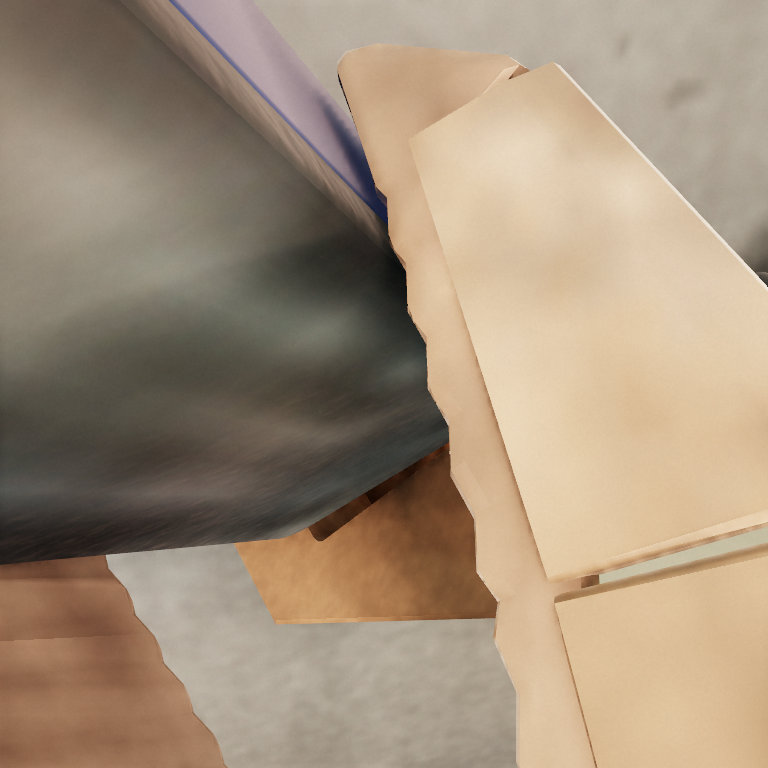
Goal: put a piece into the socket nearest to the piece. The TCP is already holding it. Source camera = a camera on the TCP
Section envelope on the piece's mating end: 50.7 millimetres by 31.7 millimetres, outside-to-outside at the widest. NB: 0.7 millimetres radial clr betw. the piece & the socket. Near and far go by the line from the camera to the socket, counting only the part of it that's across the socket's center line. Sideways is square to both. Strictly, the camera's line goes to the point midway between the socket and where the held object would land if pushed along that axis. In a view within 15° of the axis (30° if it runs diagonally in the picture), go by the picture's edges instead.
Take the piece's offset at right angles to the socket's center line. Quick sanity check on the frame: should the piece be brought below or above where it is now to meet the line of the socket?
Above
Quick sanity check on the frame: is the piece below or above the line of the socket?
Below
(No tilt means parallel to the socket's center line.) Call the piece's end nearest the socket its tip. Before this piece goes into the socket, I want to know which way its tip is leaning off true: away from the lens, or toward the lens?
Away from the lens
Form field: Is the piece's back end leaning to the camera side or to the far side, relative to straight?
The back end leans 3° to the camera side.
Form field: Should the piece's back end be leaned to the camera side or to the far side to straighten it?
The back end should be leaned 3° to the far side.
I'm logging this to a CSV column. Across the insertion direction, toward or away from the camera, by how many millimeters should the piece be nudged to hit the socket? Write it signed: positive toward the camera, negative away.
-1.6
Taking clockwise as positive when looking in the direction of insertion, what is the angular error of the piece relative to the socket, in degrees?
6°
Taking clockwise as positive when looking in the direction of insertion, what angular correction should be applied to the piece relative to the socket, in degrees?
-6°
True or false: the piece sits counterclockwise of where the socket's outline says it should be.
False.
